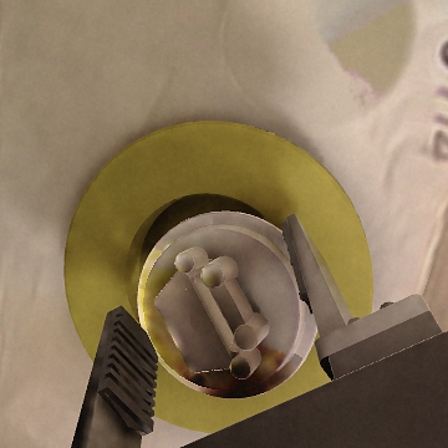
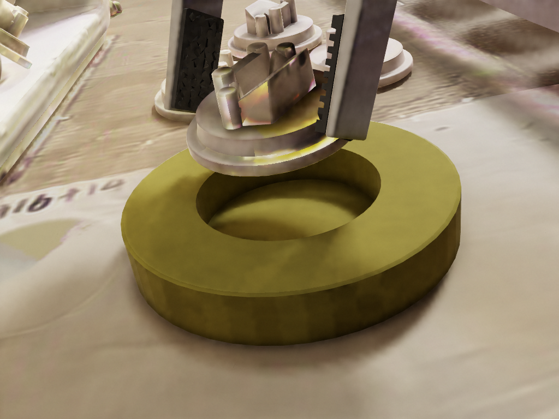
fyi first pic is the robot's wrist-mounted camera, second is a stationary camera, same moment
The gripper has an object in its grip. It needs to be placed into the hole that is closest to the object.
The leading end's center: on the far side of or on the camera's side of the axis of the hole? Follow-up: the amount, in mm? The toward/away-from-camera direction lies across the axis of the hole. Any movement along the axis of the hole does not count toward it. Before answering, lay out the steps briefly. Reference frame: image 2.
Image 2: leading end at (274, 128), hole at (287, 187)
Image 1: leading end at (226, 302), hole at (207, 281)
Let g be the gap along the axis, d the offset away from image 2's camera, and s the offset to the right in image 2
s ≈ -1.8 mm
In image 2 it looks 23.2 mm out along the axis: 0.87 g + 0.5 d = 23.2
In image 1 it looks 10.7 mm across the axis (down is positive): 0.91 d + 0.4 s = 10.7
Solving: g = 19.5 mm, d = 12.5 mm
Answer: far side, 12.5 mm
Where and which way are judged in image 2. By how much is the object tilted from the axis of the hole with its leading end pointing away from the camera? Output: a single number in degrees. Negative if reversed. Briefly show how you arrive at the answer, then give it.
If it were straight, the object would be seen about 65° from end-on
It's seen about 62° from end-on
Its rear end leans 65 - 62 = 3° towards the camera, so its leading end points away from the camera
Answer: +3
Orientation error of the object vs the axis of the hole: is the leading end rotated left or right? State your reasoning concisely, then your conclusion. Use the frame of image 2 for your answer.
Leading end at (274, 128)
20 mm back along its center line: (264, 81)
If it were straight, that would be at (266, 79)
The difference has a component of 2.8 px left
At about 2.71 px/mm, that's 2.8 / 2.71 = 1.0 mm
Its rear end leans asin(1.0 / 20) = 3° that way, so its leading end points right
Answer: right
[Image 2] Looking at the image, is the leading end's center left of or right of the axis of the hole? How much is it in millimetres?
left, 1.8 mm
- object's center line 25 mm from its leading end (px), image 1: (207, 317)
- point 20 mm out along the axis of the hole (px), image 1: (194, 293)
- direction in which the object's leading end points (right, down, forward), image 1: [0.29, -0.01, 0.96]
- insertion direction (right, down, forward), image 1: [0.25, -0.08, 0.96]
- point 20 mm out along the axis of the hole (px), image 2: (280, 140)
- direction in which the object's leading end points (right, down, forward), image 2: [0.18, 0.80, 0.58]
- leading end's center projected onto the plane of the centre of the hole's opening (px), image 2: (280, 172)
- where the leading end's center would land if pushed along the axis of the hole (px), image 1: (236, 289)
